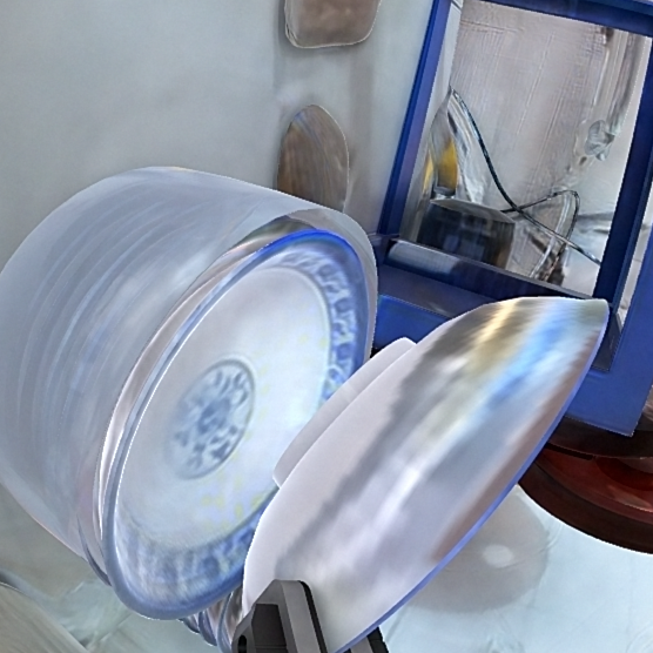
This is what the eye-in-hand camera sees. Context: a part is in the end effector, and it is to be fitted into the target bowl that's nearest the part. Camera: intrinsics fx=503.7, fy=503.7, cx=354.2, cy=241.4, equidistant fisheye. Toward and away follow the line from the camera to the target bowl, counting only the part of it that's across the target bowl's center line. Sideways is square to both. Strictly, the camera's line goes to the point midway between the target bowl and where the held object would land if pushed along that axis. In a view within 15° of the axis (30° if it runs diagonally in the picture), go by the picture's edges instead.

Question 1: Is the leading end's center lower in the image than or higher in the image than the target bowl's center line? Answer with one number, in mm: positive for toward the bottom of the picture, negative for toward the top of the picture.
-23.2
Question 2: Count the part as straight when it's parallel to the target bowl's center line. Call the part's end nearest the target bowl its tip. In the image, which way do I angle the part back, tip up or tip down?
Tip down
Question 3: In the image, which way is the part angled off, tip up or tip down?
Tip up
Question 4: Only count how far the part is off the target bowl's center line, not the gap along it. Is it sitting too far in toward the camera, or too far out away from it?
Too far in toward the camera
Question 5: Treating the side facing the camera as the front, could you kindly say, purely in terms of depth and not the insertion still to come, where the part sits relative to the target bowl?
In front of it
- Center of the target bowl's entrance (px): [270, 441]
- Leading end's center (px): [343, 411]
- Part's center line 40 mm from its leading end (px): [425, 483]
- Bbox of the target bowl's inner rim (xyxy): [115, 244, 365, 607]
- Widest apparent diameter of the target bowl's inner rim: 400 px
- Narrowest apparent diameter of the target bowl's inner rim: 184 px
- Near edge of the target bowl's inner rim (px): [152, 395]
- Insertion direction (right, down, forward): [-0.88, -0.27, 0.39]
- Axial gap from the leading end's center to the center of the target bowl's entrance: 29.2 mm
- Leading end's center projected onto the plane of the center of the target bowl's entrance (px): [277, 381]
